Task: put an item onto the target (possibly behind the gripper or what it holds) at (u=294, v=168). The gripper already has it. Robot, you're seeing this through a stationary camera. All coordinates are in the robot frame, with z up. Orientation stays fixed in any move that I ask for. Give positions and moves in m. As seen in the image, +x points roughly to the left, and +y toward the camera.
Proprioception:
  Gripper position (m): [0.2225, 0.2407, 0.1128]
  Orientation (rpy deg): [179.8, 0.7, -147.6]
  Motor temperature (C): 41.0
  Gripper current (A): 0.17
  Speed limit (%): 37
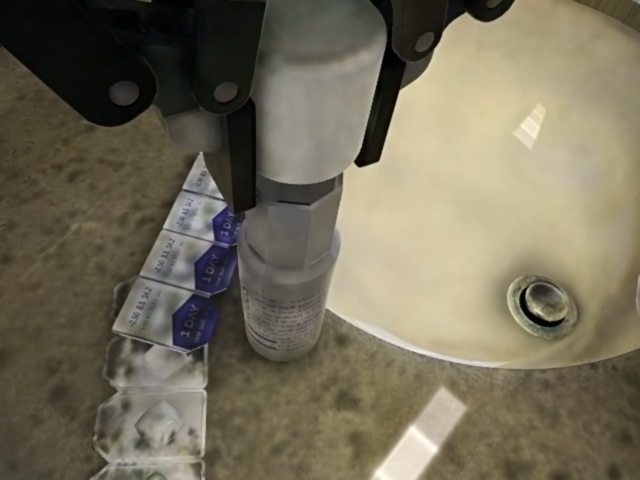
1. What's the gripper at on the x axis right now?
0.2225 m
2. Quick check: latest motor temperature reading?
41.0 C
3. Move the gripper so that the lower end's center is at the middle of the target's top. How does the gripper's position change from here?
[0.0001, 0.0044, -0.0075]
